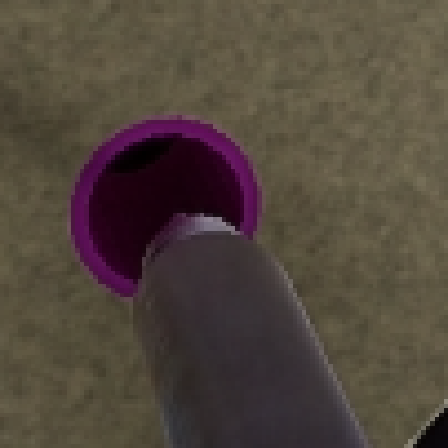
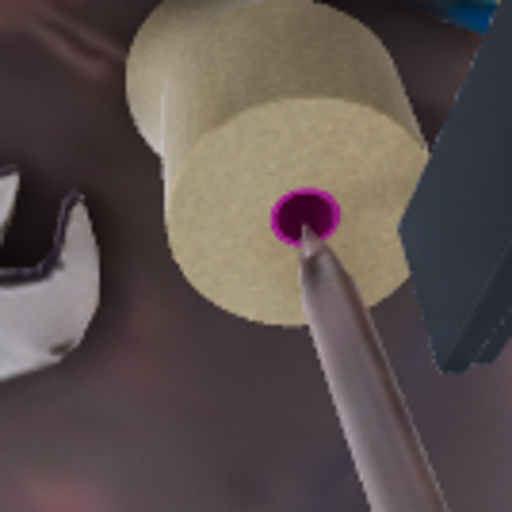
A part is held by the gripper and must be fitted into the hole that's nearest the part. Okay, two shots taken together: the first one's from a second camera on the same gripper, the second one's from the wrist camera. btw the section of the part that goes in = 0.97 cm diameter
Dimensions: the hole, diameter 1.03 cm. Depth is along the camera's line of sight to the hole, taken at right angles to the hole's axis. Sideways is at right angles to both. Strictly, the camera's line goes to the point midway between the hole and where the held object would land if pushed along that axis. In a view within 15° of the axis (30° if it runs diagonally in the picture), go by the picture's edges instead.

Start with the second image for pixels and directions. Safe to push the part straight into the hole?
No. Swing the part's tail end 4.3 degrees left, pivoting on its leading end. Then slide it straight in.
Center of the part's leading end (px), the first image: [178, 221]
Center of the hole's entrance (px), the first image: [165, 210]
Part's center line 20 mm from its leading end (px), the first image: [212, 308]
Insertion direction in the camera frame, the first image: [-0.23, -0.12, 0.97]
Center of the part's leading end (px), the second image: [304, 226]
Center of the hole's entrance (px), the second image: [305, 217]
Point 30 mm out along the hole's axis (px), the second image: [328, 320]
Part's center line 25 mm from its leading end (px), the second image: [335, 310]
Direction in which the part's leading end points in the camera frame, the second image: [-0.22, -0.46, 0.86]
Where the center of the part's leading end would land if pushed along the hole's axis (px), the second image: [303, 219]
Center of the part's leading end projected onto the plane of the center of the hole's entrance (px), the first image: [173, 211]
